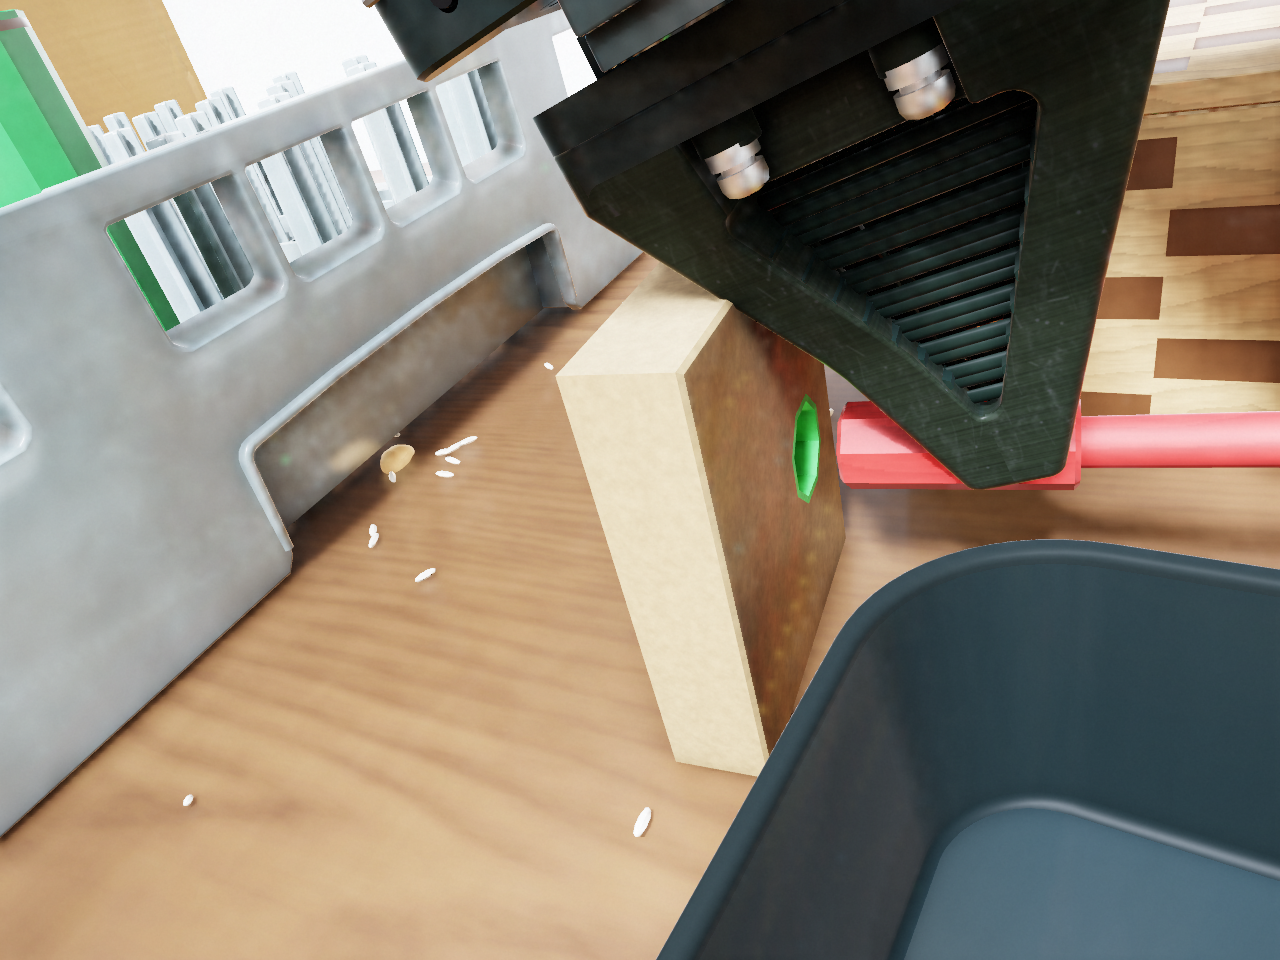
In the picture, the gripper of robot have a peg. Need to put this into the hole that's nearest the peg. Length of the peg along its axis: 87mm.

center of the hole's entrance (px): (807, 449)
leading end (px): (844, 445)
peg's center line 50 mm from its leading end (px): (1186, 440)
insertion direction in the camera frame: [-0.90, -0.03, 0.43]
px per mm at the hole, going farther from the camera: 1.4
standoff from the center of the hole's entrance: 7 mm
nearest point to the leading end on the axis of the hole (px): (847, 449)
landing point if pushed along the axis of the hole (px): (803, 445)
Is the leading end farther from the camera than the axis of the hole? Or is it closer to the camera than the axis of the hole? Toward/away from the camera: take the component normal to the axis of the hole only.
closer
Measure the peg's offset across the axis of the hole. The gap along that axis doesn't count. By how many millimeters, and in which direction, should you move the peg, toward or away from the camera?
2 mm away from the camera
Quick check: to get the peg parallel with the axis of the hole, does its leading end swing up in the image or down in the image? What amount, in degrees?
up, 1 degree
